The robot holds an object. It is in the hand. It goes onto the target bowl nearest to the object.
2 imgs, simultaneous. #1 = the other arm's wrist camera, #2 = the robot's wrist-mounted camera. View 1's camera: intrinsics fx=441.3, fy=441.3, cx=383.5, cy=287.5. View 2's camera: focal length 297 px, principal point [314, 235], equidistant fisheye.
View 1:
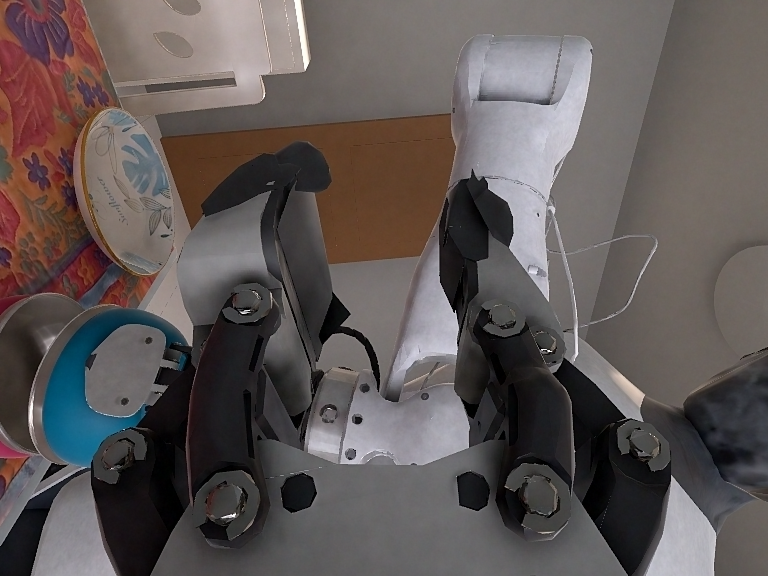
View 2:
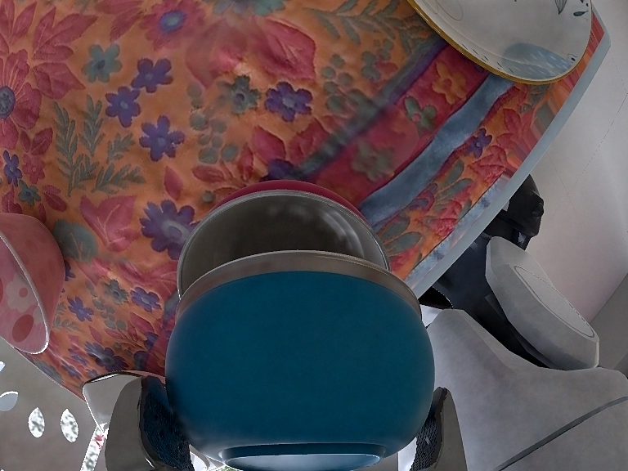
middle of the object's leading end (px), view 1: [94, 381]
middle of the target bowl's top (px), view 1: [57, 371]
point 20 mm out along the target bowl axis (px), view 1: [83, 368]
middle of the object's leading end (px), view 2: [299, 343]
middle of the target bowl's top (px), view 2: [283, 300]
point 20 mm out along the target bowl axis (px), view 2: [282, 323]
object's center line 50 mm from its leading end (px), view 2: [302, 441]
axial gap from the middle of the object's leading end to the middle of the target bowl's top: 2.46 cm
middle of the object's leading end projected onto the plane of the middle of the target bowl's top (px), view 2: [298, 313]
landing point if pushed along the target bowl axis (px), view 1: [63, 384]

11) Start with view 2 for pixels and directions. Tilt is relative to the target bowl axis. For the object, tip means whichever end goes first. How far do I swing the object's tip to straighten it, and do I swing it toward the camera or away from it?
14°, away from the camera

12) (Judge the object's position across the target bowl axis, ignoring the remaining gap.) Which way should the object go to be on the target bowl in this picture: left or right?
left

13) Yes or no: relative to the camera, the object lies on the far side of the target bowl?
Yes

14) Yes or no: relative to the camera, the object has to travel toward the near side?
Yes

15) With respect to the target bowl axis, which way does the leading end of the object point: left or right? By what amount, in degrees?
0°

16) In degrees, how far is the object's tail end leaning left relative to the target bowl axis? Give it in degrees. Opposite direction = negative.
0
